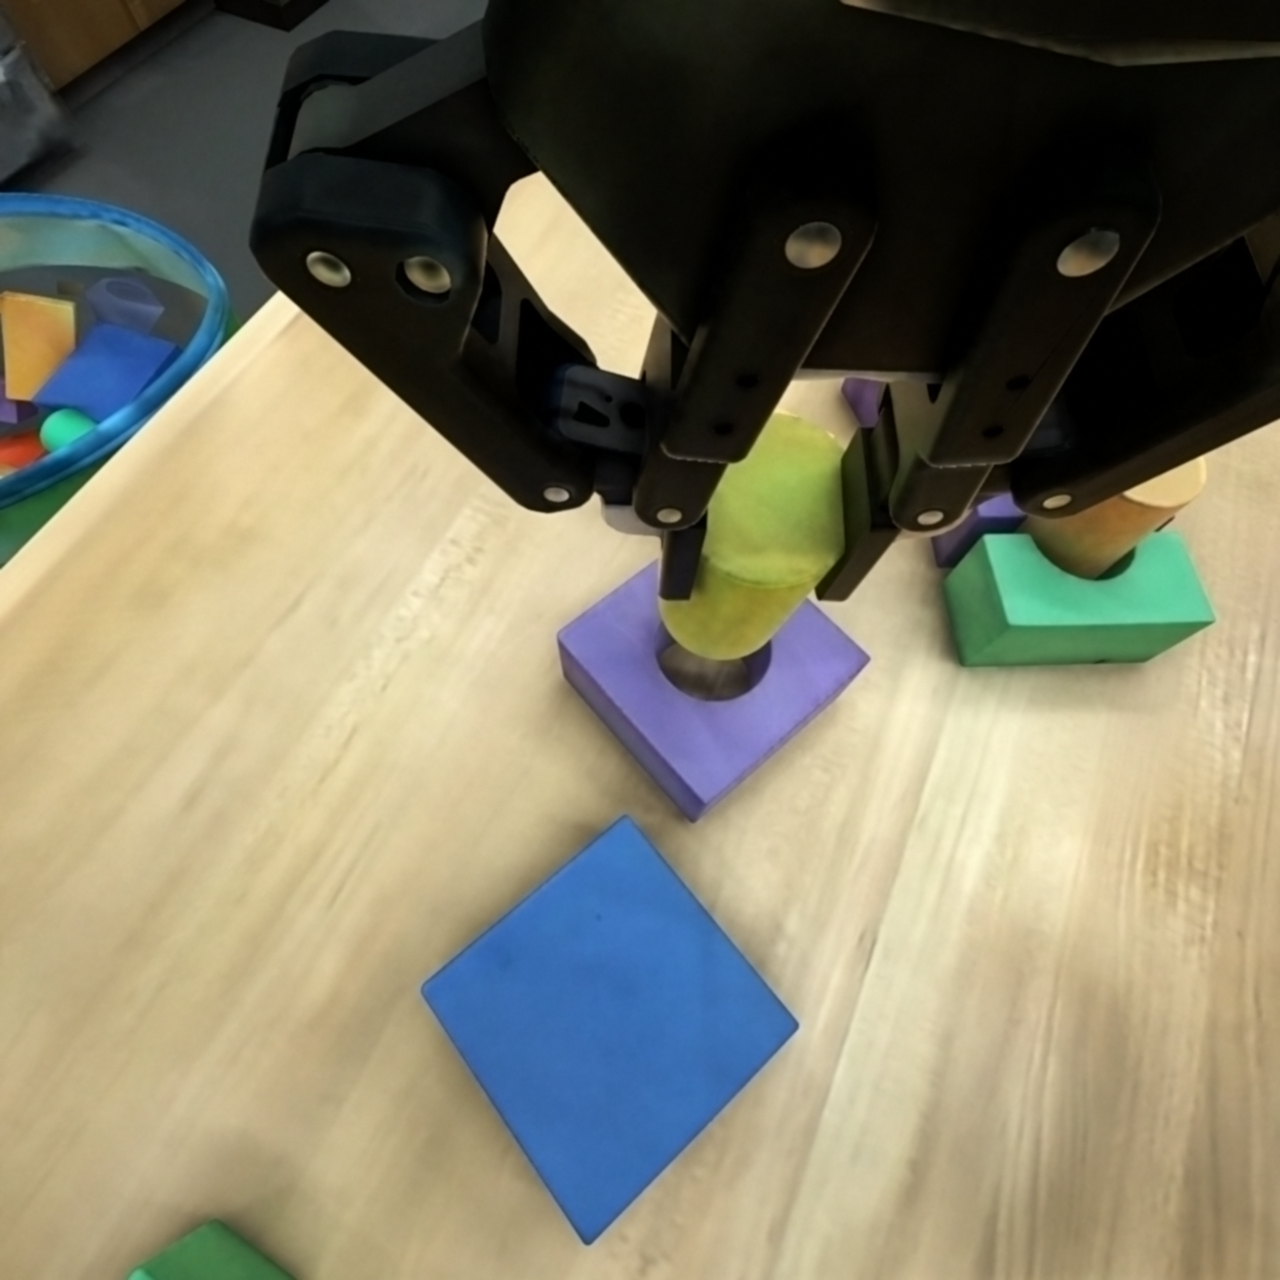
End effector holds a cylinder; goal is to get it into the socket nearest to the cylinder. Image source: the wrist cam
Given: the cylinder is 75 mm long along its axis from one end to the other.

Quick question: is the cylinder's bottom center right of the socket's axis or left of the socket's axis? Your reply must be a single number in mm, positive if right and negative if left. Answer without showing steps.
-1.9
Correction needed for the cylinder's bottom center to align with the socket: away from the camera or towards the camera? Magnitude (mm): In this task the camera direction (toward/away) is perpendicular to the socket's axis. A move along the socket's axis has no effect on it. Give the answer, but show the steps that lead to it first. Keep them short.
Bottom at (720, 598), socket at (713, 646)
Gap along the axis ≈ 25.0 mm
Pushed straight in, it lands at (710, 633)
Its miss has a component of 11.5 px away from the camera
Scale that way ≈ 2.7 px/mm
Offset = 11.5 / 2.7 = 4.3 mm
=> towards, 4.3 mm
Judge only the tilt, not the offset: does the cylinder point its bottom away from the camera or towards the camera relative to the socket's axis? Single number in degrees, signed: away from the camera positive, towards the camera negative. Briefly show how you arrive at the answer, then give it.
If it were straight, the cylinder would be seen about 29° from end-on
It's seen about 18° from end-on
Its top leans 29 - 18 = 11° towards the camera, so its bottom points away from the camera
=> 11
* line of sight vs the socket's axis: 25 deg
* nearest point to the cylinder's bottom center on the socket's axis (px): (723, 612)
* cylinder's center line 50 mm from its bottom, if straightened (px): (748, 502)
